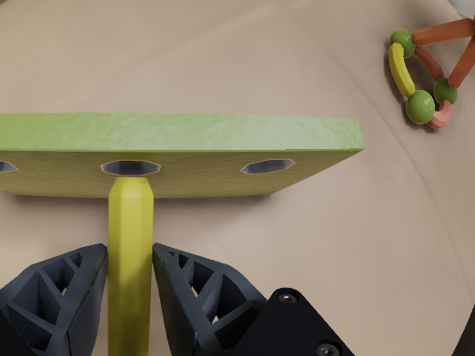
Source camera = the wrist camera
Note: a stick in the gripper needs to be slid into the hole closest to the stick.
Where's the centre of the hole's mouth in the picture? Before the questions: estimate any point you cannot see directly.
[130, 168]
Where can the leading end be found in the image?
[131, 177]
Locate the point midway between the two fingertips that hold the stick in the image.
[130, 253]
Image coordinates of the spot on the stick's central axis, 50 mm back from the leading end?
[129, 297]
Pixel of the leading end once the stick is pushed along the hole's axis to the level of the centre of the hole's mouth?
[131, 169]
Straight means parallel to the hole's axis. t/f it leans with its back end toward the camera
false
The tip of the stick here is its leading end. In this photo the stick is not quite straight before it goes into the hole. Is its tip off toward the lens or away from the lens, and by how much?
Toward the lens, 12°
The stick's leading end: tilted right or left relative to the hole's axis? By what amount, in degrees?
right, 1°
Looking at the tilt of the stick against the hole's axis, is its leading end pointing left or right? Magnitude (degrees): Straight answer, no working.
right, 1°
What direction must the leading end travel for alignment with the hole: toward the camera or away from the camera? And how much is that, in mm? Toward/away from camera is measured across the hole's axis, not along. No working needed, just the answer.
toward, 2.1 mm
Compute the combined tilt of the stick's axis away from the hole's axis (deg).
12°
